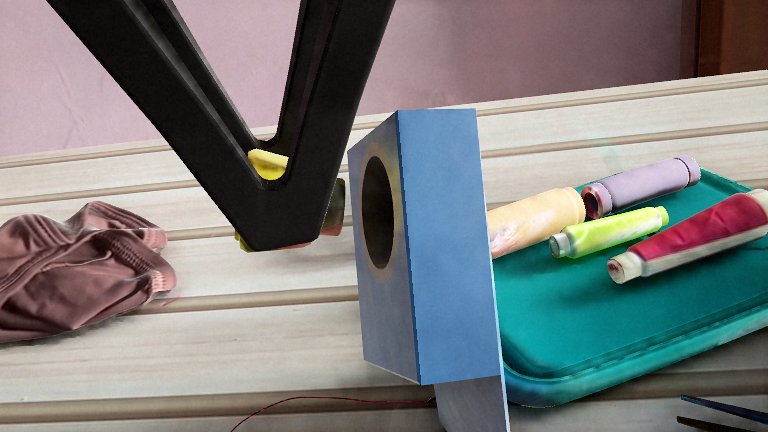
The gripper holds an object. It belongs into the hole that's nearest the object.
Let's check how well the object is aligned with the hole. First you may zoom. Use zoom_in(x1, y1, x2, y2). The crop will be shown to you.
zoom_in(220, 90, 440, 310)
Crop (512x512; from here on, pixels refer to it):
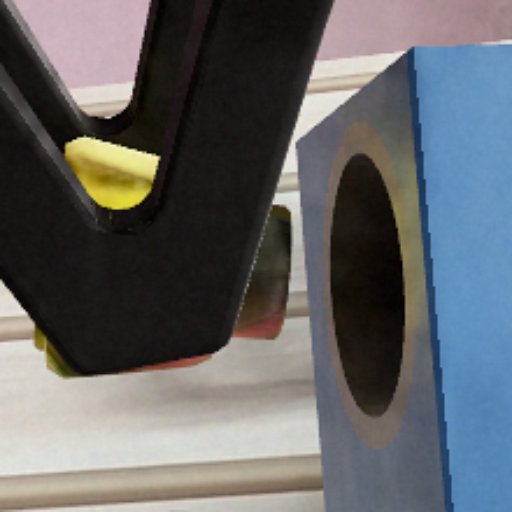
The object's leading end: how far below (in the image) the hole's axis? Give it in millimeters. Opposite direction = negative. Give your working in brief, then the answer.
Leading end at [283, 274], hole at [364, 287]
Gap along the axis ≈ 8.5 mm
Pushed straight in, it lands at [366, 269]
Its miss has a component of 17.5 px toward the top of the picture
Scale that way ≈ 10.04 px/mm
Offset = 17.5 / 10.04 = 1.7 mm
So: -1.7
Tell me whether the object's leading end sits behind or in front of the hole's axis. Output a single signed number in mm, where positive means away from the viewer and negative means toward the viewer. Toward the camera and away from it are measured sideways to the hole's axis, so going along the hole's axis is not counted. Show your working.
Leading end at [283, 274], hole at [364, 287]
Gap along the axis ≈ 8.5 mm
Pushed straight in, it lands at [366, 269]
Its miss has a component of 3.5 px toward the viewer
Scale that way ≈ 2.68 px/mm
Offset = 3.5 / 2.68 = 1.3 mm
So: -1.3
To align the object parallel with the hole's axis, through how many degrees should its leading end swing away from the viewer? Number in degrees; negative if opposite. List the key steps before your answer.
If it were straight, the object would be seen about 77° from end-on
It's seen about 84° from end-on
Its rear end leans 84 - 77 = 7° away from the viewer, so its leading end points toward the viewer
So: 7
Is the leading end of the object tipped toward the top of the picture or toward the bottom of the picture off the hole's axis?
Down
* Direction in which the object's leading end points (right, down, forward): [0.98, 0.06, 0.17]
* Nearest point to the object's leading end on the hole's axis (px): [281, 292]
